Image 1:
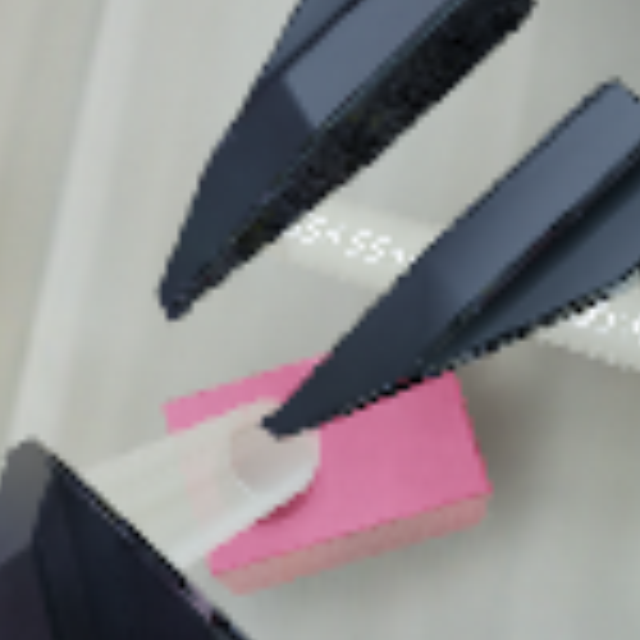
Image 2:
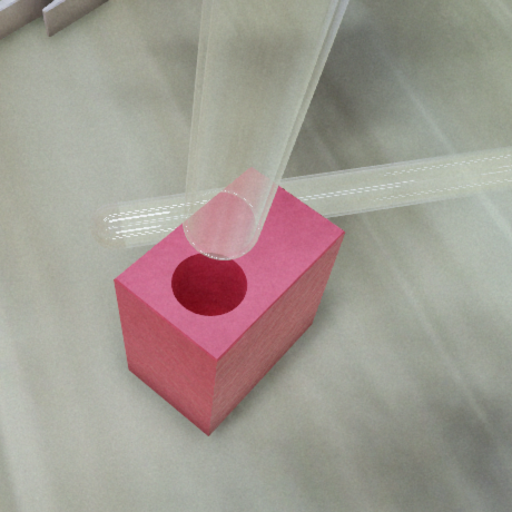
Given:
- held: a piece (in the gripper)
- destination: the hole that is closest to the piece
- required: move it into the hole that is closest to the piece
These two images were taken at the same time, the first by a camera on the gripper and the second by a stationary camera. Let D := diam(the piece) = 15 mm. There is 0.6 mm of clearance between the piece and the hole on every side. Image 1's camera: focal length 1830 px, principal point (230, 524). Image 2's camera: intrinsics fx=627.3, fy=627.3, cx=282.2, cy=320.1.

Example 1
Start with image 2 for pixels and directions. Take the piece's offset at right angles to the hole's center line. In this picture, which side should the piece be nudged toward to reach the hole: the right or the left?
It should be nudged toward the left.
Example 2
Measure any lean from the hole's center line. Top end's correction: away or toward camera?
away
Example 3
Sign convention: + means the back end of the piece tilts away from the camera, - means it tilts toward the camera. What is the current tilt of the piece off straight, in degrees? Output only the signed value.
-16
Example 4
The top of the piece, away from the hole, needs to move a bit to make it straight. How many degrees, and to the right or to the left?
3° to the left
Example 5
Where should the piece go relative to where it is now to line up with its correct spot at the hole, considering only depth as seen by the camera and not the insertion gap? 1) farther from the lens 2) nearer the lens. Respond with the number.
2
